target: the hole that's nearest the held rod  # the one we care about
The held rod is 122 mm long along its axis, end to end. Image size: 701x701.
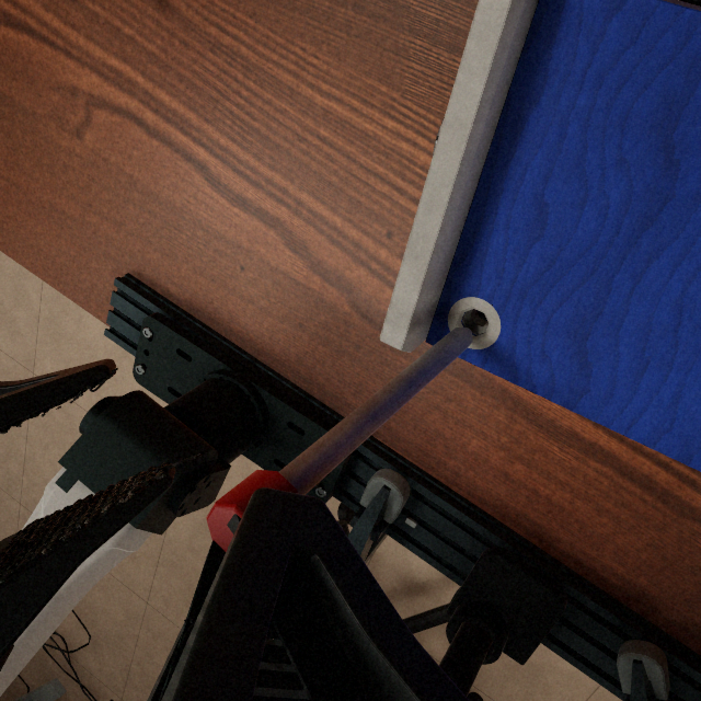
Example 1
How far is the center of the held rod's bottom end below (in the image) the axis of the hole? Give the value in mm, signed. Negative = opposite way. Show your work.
Leading end at (467, 332), hole at (473, 323)
Gap along the axis ≈ 2.8 mm
Pushed straight in, it lands at (470, 329)
Its miss has a component of 6.8 px toward the bottom of the picture
Scale that way ≈ 2.85 px/mm
Offset = 6.8 / 2.85 = 2.4 mm
So: 2.4

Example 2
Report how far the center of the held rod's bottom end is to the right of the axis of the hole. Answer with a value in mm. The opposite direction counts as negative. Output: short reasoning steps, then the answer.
Leading end at (467, 332), hole at (473, 323)
Gap along the axis ≈ 2.8 mm
Pushed straight in, it lands at (470, 329)
Its miss has a component of 2.8 px to the left
Scale that way ≈ 2.97 px/mm
Offset = 2.8 / 2.97 = 0.9 mm
So: -0.9

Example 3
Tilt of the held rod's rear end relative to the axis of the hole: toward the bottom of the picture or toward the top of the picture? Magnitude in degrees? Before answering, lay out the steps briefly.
Leading end at (467, 332)
50 mm back along its center line: (398, 391)
If it were straight, that would be at (403, 395)
The difference has a component of 2.6 px toward the top of the picture
At about 3.31 px/mm, that's 2.6 / 3.31 = 0.8 mm
Its rear end leans asin(0.8 / 50) = 1° that way, so its leading end points toward the bottom of the picture
So: Up, 1°
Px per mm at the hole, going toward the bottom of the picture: 2.9
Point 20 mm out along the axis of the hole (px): (451, 345)
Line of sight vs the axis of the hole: 28°
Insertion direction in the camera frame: [0.47, -0.36, 0.81]
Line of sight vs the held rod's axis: 29°
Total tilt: 2°
